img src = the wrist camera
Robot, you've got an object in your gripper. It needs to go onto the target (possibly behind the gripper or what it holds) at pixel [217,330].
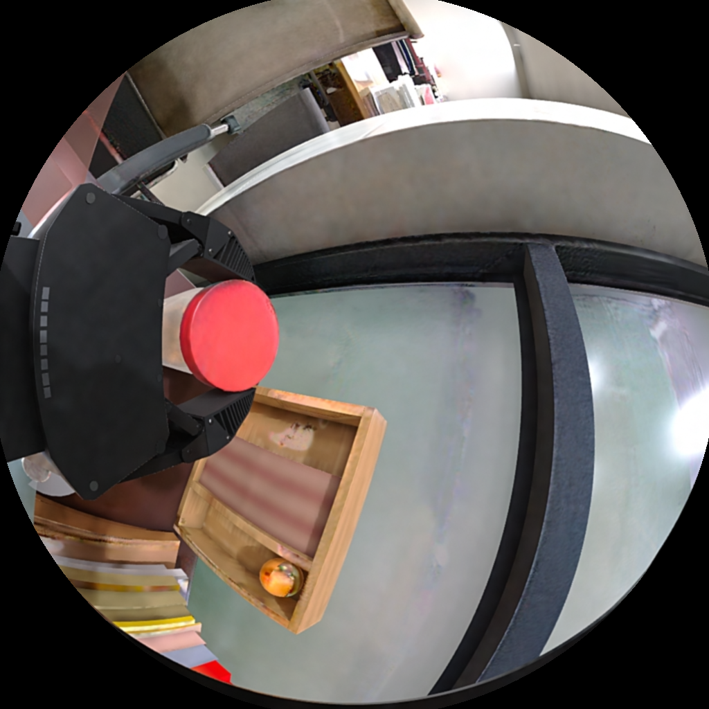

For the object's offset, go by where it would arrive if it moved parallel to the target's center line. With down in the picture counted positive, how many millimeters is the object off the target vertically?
3.2 mm
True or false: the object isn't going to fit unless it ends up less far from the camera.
False
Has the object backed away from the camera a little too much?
No
